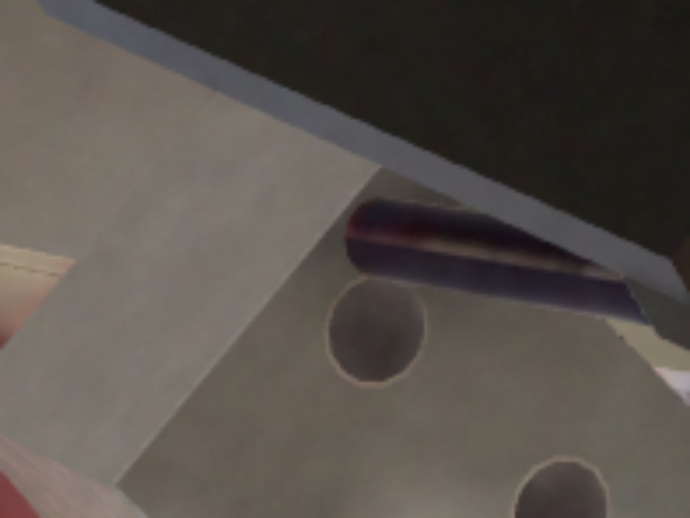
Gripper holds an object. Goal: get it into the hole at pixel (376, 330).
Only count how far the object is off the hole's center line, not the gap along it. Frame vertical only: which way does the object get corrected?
Toward the bottom
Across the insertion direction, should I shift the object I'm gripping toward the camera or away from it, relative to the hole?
I should shift it away from the camera.
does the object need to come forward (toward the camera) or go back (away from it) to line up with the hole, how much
back, 6.4 mm
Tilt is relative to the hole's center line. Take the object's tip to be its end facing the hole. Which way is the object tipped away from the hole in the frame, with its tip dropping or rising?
dropping
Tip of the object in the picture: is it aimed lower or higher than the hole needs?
lower
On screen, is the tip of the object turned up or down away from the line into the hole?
down
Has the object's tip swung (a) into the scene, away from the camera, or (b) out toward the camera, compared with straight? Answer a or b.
b
